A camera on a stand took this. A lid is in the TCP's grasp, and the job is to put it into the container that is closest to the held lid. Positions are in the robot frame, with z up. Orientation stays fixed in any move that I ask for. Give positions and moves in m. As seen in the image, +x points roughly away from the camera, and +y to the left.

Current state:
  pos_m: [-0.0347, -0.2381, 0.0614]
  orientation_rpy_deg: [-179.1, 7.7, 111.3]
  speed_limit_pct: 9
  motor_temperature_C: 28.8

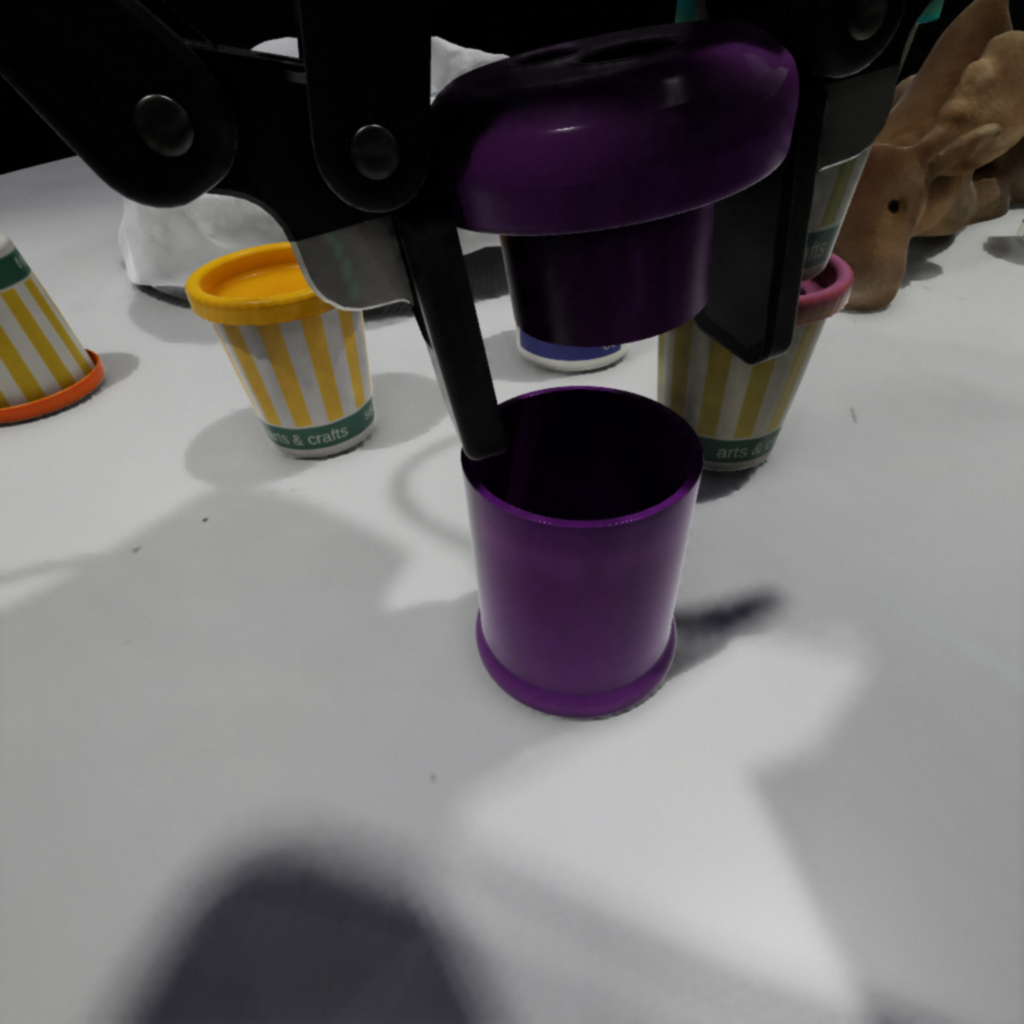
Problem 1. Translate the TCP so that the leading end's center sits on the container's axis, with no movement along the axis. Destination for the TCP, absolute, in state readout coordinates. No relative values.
[-0.0360, -0.2345, 0.0614]
